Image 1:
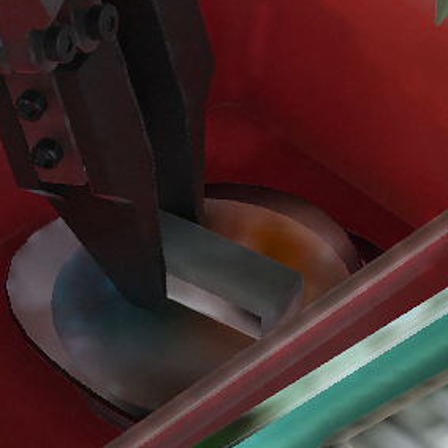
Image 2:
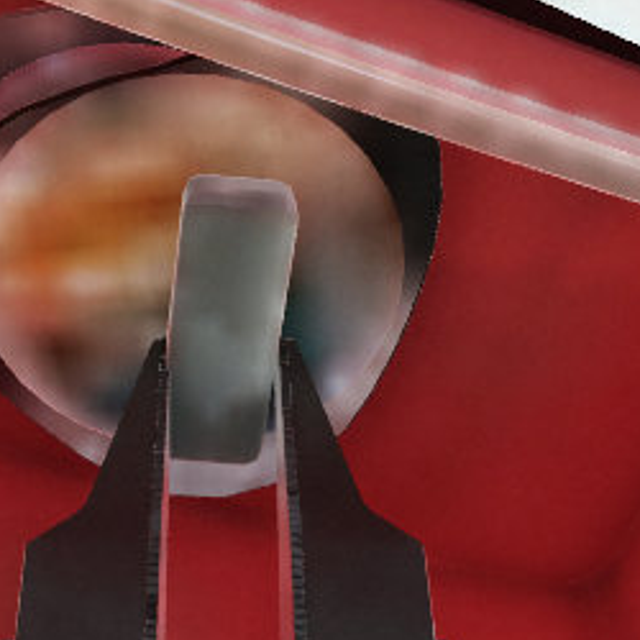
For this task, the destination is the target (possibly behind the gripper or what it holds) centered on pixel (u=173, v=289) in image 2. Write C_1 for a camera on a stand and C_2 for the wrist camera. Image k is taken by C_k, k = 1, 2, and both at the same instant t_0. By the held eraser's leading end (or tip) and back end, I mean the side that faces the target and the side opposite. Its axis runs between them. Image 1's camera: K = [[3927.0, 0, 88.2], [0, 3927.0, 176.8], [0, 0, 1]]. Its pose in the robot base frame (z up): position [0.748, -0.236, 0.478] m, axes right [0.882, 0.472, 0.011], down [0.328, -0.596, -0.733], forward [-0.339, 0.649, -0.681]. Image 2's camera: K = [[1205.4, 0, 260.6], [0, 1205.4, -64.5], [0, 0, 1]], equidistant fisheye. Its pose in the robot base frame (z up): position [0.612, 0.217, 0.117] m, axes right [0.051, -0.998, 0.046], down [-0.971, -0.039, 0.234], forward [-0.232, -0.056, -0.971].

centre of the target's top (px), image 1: (210, 286)
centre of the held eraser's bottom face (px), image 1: (200, 287)
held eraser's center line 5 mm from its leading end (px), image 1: (201, 267)
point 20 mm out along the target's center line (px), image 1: (214, 204)
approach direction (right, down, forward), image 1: [-0.01, 0.73, 0.68]
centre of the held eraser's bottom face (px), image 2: (222, 307)
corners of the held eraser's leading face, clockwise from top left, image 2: (187, 166), (293, 177), (255, 430), (158, 422)
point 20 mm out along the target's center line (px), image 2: (169, 381)
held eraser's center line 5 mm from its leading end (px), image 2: (223, 328)
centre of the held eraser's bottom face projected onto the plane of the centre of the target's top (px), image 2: (222, 285)
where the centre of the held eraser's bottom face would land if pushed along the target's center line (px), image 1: (199, 308)

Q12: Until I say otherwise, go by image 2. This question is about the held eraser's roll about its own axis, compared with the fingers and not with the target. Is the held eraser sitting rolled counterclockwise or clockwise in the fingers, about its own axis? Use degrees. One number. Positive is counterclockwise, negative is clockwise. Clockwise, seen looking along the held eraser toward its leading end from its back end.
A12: -5.6

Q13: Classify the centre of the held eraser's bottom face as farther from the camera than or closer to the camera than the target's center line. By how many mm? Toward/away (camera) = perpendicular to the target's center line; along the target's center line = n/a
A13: closer, 0.6 mm
